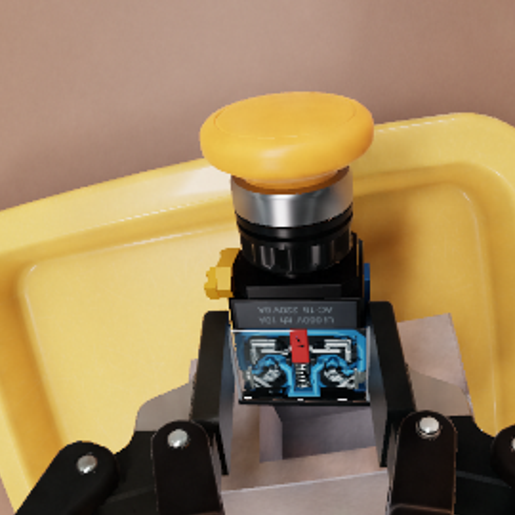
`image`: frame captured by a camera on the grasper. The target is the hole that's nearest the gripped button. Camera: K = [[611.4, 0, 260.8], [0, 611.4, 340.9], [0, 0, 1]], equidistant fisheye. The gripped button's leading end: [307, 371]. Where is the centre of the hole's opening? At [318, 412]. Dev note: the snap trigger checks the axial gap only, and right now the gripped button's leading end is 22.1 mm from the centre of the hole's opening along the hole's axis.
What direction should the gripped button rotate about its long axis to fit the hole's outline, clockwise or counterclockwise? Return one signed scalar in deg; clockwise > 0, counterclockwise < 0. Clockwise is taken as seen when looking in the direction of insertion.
-5
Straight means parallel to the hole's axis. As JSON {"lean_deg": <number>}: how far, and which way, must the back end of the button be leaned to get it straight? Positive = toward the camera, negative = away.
{"lean_deg": 8}
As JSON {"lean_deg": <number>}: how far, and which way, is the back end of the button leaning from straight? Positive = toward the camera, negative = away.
{"lean_deg": -8}
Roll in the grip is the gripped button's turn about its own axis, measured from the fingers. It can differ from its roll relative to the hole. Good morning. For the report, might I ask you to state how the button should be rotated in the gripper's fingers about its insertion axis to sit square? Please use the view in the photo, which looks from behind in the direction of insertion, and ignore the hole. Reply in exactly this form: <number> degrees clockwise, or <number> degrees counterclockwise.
7 degrees counterclockwise
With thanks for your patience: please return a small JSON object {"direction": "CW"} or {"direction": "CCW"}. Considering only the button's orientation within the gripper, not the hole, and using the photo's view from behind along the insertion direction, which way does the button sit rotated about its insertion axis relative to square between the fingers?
{"direction": "CW"}
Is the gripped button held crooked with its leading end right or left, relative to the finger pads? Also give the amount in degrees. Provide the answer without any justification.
right, 2 degrees
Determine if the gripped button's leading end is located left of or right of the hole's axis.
right
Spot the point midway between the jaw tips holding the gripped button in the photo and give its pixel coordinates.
[298, 330]
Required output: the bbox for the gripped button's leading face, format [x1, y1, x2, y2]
[239, 340, 370, 407]
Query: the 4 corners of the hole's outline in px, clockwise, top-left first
[260, 382], [373, 363], [383, 445], [259, 462]
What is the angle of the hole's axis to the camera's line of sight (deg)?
34 degrees
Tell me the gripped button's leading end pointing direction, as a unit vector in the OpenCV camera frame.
[0.11, 0.76, 0.64]
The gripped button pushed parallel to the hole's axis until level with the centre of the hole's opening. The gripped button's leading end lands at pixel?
[323, 411]
